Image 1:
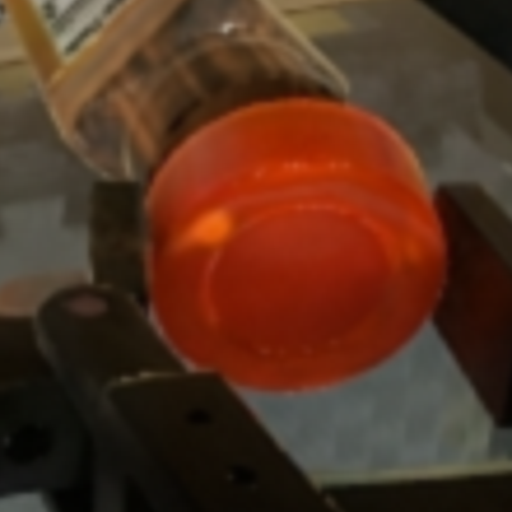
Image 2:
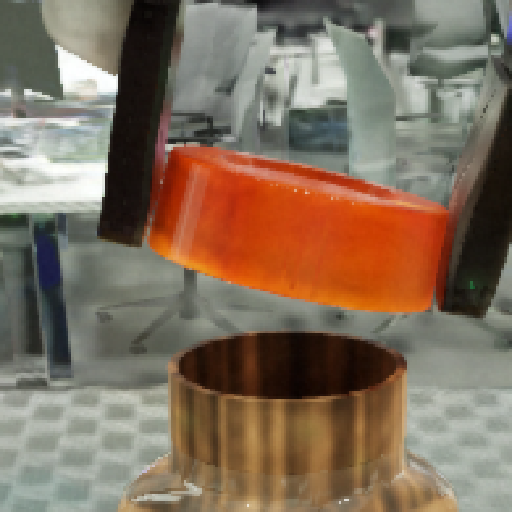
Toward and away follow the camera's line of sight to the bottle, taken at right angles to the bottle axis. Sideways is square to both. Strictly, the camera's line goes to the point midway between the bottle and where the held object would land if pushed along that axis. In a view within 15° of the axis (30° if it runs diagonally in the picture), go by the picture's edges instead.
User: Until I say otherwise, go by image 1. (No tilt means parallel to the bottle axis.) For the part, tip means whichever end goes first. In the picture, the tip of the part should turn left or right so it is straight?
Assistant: left
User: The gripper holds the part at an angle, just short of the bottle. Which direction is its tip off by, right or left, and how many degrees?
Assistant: Right, 13 degrees
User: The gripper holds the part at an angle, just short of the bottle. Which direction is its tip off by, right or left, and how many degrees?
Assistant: Right, 13 degrees
